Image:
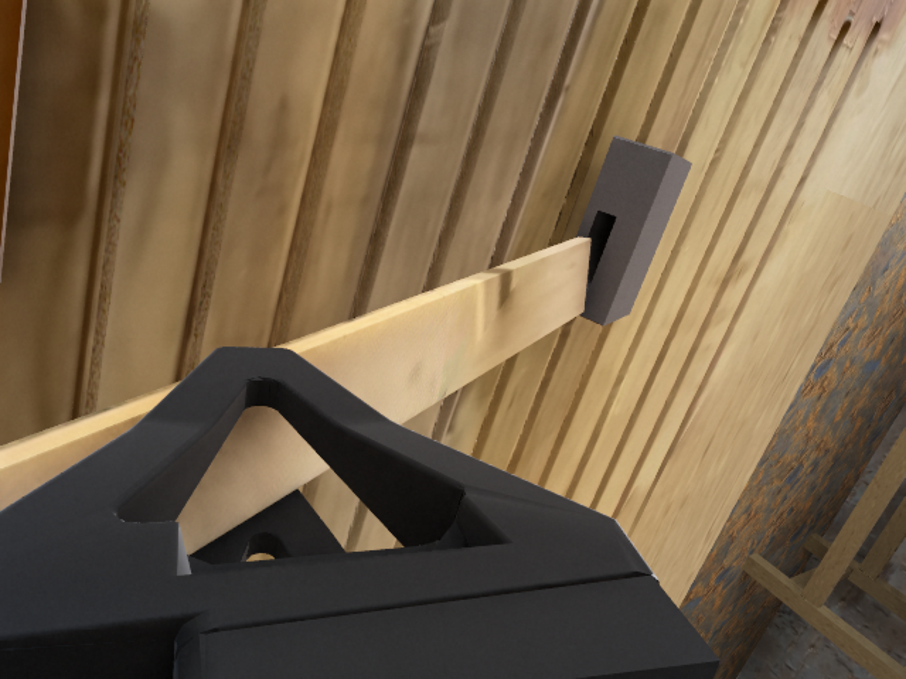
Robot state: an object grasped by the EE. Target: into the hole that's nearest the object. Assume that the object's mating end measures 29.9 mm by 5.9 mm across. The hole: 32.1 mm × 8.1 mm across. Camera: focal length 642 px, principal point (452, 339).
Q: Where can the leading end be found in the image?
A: (581, 274)
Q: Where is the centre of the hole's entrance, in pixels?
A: (592, 252)
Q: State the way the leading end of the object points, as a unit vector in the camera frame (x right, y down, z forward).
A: [0.55, -0.27, 0.79]
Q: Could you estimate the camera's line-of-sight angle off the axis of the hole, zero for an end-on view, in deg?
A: 17
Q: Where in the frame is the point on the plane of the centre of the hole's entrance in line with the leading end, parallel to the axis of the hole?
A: (584, 274)
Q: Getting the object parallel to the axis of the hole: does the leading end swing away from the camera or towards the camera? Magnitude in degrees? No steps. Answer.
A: 6° away
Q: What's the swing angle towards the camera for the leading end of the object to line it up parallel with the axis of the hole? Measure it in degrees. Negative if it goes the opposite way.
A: -6
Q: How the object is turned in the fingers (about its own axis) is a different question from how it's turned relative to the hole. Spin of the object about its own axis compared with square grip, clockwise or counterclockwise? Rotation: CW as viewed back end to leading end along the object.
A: Counterclockwise
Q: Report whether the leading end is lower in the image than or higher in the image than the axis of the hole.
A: Lower
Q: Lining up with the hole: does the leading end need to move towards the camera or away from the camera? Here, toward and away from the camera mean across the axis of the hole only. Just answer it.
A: Towards
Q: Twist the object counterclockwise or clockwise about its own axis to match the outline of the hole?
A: Clockwise
